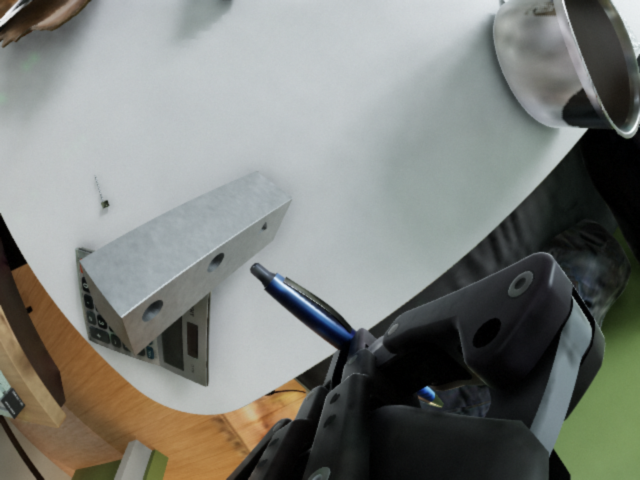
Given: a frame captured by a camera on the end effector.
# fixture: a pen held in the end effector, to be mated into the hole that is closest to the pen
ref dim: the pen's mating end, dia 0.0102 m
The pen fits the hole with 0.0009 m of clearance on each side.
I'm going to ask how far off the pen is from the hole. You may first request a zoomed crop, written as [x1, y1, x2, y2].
[180, 190, 320, 330]
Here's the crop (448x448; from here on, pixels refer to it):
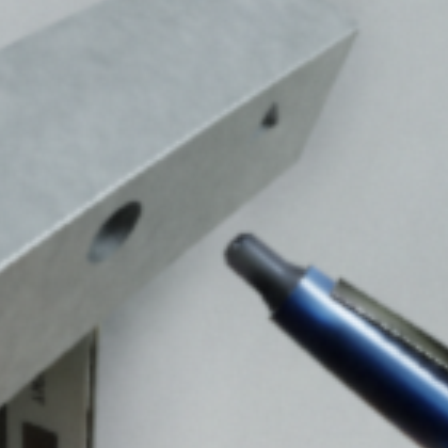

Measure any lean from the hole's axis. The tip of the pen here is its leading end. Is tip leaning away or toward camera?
toward

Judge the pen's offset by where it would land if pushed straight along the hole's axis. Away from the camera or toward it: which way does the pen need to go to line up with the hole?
away

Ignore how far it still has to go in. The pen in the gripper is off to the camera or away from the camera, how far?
To the camera, 4.5 mm.
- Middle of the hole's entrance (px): [114, 232]
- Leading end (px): [230, 241]
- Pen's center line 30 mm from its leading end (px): [391, 372]
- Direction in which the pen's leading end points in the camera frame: [-0.76, -0.64, -0.11]
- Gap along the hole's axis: 16.1 mm
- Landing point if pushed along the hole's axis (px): [148, 174]
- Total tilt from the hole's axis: 13°
